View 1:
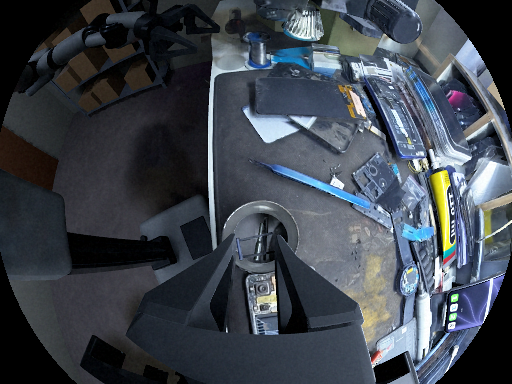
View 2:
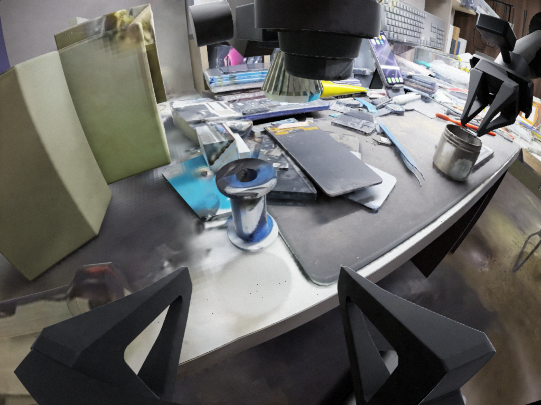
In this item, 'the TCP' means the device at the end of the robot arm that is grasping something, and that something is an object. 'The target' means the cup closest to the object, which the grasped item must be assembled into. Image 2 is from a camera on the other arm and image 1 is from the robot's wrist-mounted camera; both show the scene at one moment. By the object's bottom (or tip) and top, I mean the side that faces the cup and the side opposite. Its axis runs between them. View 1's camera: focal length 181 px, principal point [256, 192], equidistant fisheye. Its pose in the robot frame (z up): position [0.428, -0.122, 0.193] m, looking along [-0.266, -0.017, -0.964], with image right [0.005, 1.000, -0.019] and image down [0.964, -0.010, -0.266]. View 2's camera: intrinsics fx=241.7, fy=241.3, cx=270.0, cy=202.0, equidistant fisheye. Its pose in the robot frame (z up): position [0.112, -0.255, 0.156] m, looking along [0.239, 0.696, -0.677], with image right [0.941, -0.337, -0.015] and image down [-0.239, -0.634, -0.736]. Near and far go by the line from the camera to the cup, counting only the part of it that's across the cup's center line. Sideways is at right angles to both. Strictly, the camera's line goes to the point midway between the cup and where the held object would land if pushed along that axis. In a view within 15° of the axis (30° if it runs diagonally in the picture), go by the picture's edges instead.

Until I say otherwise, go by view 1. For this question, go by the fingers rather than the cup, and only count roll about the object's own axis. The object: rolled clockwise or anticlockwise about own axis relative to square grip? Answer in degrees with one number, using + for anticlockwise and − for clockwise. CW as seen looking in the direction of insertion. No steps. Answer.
+13
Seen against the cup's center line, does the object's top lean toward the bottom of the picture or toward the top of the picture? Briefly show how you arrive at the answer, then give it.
Bottom at [256, 246]
10 mm back along its center line: [256, 243]
If it were straight, that would be at [256, 246]
The difference has a component of 3.4 px toward the top of the picture
At about 1.53 px/mm, that's 3.4 / 1.53 = 2.2 mm
Its top leans asin(2.2 / 10) = 13° that way, so its bottom points toward the bottom of the picture
Answer: up
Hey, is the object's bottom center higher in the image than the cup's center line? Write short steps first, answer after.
Bottom at [256, 246], cup at [260, 237]
Gap along the axis ≈ 5.2 mm
Pushed straight in, it lands at [256, 246]
Its miss has a component of 8.5 px toward the bottom of the picture
Scale that way ≈ 1.36 px/mm
Offset = 8.5 / 1.36 = 6.2 mm
Answer: no
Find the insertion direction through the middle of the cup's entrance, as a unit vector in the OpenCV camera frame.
[0.02, 0.27, 0.96]
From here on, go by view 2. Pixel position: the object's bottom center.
[469, 131]
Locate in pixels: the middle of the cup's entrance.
[464, 134]
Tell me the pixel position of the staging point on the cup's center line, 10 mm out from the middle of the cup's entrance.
[466, 127]
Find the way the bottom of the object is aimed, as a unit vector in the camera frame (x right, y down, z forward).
[0.23, 0.67, 0.71]
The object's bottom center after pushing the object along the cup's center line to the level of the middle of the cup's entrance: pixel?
[467, 135]
